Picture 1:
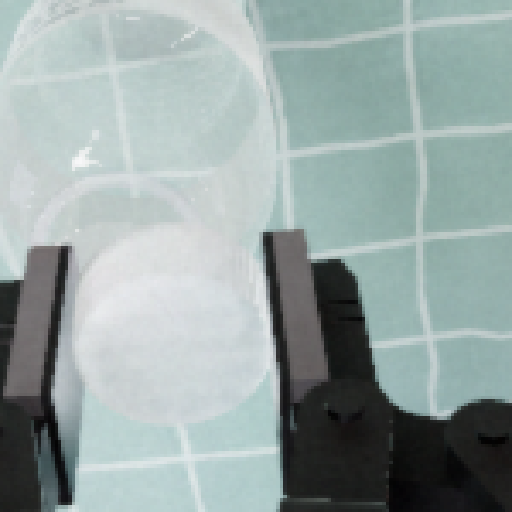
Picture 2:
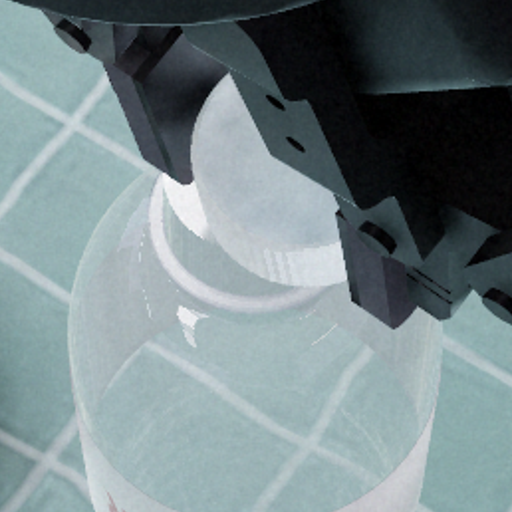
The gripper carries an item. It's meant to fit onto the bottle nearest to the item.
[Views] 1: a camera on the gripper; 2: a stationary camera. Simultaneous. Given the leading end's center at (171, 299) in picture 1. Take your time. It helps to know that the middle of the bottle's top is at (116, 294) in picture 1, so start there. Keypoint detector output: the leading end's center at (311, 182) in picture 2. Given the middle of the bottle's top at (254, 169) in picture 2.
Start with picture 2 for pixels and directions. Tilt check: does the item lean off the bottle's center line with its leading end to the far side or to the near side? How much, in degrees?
8° to the far side
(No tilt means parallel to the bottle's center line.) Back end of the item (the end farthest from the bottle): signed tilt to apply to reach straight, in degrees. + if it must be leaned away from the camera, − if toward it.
8°
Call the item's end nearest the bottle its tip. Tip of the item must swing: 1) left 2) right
1
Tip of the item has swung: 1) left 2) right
2
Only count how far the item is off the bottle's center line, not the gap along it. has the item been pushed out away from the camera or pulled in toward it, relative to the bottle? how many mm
pulled in toward the camera, 4.6 mm
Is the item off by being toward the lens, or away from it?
Toward the lens, 4.6 mm.
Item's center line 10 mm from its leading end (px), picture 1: (172, 341)
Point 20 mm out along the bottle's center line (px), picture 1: (110, 359)
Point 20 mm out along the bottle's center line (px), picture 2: (254, 94)
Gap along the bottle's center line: 4.8 mm
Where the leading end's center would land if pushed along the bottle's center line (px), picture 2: (310, 199)
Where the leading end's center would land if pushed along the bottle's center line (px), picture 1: (171, 285)
